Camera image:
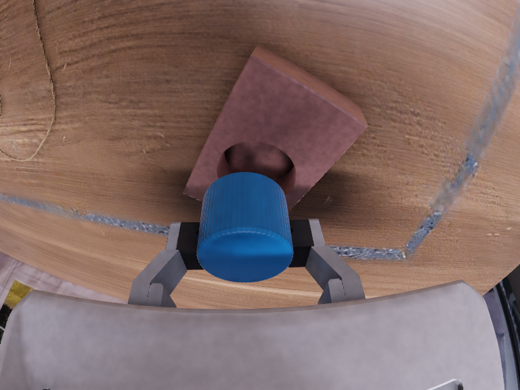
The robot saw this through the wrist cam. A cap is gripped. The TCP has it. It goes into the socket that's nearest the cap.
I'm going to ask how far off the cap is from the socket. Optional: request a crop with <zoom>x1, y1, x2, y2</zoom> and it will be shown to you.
<zoom>170, 100, 360, 290</zoom>
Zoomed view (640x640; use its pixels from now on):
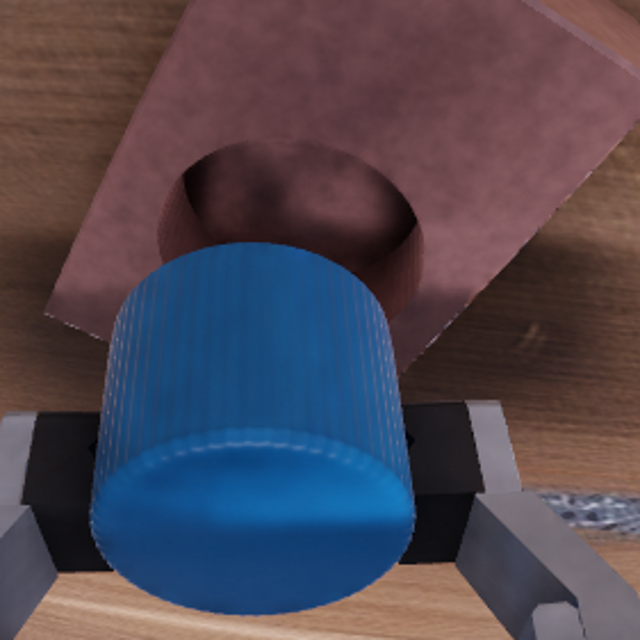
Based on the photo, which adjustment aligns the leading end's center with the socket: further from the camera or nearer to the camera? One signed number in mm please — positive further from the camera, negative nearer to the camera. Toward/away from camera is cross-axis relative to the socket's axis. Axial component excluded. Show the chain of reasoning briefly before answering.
Leading end at (251, 353), socket at (289, 252)
Gap along the axis ≈ 26.3 mm
Pushed straight in, it lands at (275, 241)
Its miss has a component of 8.2 px nearer to the camera
Scale that way ≈ 4.47 px/mm
Offset = 8.2 / 4.47 = 1.8 mm
Answer: 1.8
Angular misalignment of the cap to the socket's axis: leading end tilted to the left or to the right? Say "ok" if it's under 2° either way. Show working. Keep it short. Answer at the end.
Leading end at (251, 353)
30 mm back along its center line: (252, 520)
If it were straight, that would be at (215, 522)
The difference has a component of 36.5 px to the right
At about 7.87 px/mm, that's 36.5 / 7.87 = 4.6 mm
Its back end leans asin(4.6 / 30) = 9° that way, so its leading end points to the left
Answer: Left
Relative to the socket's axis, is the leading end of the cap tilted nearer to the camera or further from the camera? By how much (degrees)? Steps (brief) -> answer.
If it were straight, the cap would be seen about 47° from end-on
It's seen about 45° from end-on
Its back end leans 47 - 45 = 2° nearer to the camera, so its leading end points further from the camera
Answer: 2° further
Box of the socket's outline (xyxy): [157, 138, 425, 347]
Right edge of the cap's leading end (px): (386, 365)
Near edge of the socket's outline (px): (313, 141)
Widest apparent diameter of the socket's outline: 269 px
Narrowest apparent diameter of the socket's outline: 206 px
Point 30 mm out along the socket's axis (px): (263, 383)
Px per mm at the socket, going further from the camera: 4.4
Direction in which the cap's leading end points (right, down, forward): [-0.05, -0.68, 0.73]
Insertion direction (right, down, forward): [0.12, -0.69, 0.71]
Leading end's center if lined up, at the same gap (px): (267, 364)
